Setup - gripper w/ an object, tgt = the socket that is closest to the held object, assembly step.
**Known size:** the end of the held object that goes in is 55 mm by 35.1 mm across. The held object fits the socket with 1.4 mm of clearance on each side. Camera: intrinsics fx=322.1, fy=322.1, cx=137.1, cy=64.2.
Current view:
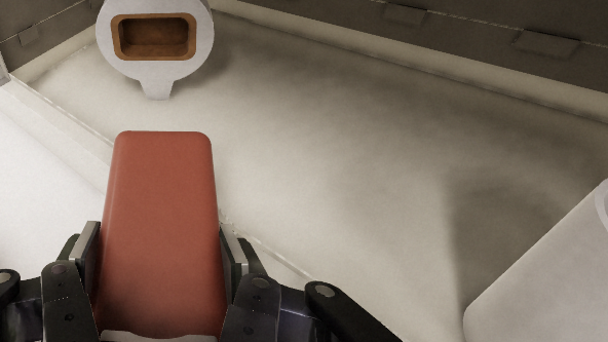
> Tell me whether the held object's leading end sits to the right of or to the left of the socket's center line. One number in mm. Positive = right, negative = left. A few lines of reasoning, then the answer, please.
Leading end at (162, 143), socket at (153, 38)
Gap along the axis ≈ 99.9 mm
Pushed straight in, it lands at (168, 49)
Its miss has a component of 15.8 px right
Scale that way ≈ 1.2 px/mm
Offset = 15.8 / 1.2 = 13.2 mm
So: +13.2
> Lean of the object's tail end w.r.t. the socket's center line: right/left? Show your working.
Leading end at (162, 143)
50 mm back along its center line: (160, 231)
If it were straight, that would be at (157, 226)
The difference has a component of 3.5 px right
At about 2.09 px/mm, that's 3.5 / 2.09 = 1.7 mm
Its tail end leans asin(1.7 / 50) = 2° that way, so its leading end points left
So: right
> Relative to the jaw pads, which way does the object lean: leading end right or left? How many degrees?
1 degree right
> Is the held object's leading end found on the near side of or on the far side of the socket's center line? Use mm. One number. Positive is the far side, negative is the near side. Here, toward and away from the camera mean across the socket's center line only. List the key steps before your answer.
Leading end at (162, 143), socket at (153, 38)
Gap along the axis ≈ 99.9 mm
Pushed straight in, it lands at (168, 49)
Its miss has a component of 9.7 px to the far side
Scale that way ≈ 1.0 px/mm
Offset = 9.7 / 1.0 = 9.7 mm
So: +9.7
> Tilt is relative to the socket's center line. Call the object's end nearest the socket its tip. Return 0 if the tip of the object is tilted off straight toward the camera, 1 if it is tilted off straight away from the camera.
0
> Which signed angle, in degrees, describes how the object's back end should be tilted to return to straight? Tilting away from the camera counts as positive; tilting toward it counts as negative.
-6°
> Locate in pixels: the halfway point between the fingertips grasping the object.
(159, 235)
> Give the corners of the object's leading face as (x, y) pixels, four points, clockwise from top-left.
(120, 128), (204, 129), (202, 156), (125, 154)
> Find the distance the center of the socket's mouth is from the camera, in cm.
26.8 cm
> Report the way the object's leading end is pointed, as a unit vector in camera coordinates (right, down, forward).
[0.08, -0.68, 0.73]
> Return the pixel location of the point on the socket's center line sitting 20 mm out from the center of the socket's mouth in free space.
(151, 51)
